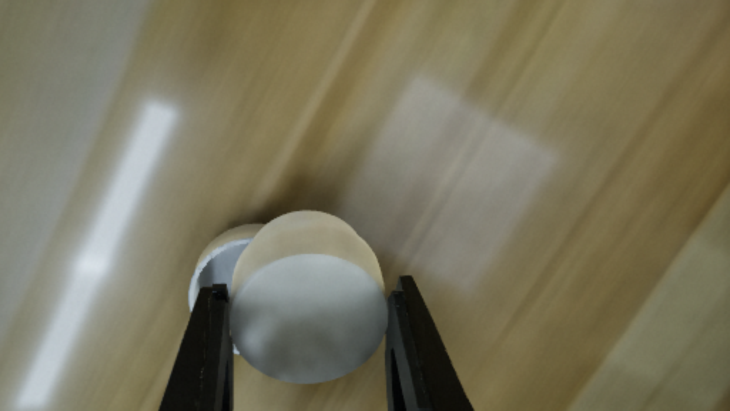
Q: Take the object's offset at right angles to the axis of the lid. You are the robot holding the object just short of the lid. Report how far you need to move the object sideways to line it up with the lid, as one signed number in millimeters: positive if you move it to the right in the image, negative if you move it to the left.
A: -12.2 mm

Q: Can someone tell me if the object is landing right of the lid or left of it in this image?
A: It's landing right of it.

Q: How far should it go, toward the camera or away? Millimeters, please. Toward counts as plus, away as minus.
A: -12.3 mm

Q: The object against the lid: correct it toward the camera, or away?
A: away

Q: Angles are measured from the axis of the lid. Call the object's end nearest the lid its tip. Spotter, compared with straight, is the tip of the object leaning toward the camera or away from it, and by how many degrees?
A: Toward the camera, 7°

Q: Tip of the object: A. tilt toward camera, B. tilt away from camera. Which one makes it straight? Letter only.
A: B

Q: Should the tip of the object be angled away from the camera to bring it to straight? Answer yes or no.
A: yes
